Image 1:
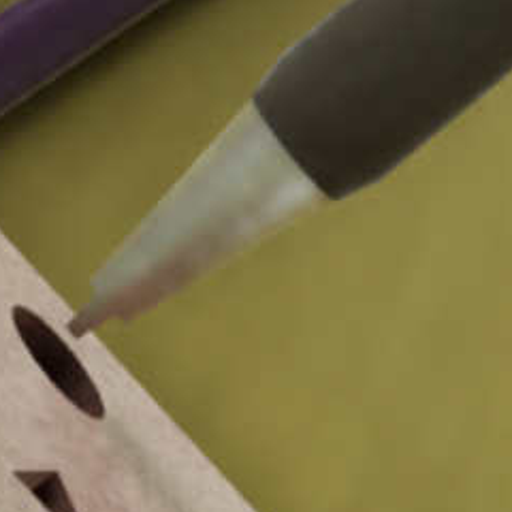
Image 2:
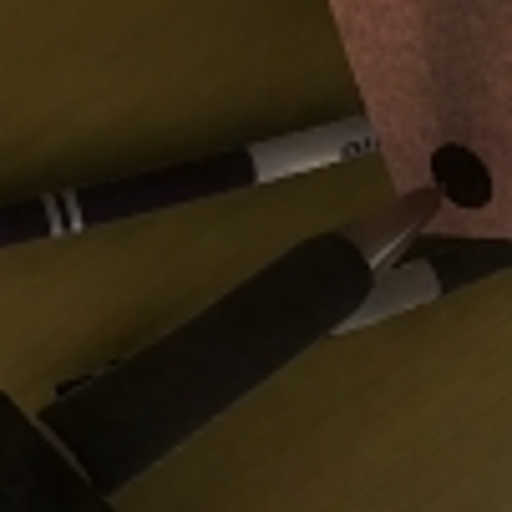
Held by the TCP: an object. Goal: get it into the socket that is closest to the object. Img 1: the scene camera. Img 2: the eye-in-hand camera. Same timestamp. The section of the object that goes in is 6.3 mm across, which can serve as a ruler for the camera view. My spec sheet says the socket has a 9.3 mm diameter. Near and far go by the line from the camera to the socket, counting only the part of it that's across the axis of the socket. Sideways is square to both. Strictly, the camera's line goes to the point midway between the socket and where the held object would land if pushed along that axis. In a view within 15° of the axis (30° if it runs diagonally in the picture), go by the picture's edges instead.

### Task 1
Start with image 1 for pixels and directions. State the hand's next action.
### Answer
Shift the object 1.6 mm closer to the camera. Then slide it straight in.
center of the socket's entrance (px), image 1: x=58, y=362
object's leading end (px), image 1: x=72, y=332
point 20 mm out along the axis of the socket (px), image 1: x=300, y=166
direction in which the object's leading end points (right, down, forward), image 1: [-0.73, 0.58, 0.37]
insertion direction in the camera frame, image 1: [-0.74, 0.56, 0.38]
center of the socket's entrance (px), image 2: x=461, y=177
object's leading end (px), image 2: x=444, y=186
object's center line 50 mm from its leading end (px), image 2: x=123, y=425
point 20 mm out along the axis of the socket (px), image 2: x=355, y=260
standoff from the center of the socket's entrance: 1.6 mm
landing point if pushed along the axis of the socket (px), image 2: x=451, y=180
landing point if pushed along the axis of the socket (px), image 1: x=53, y=346
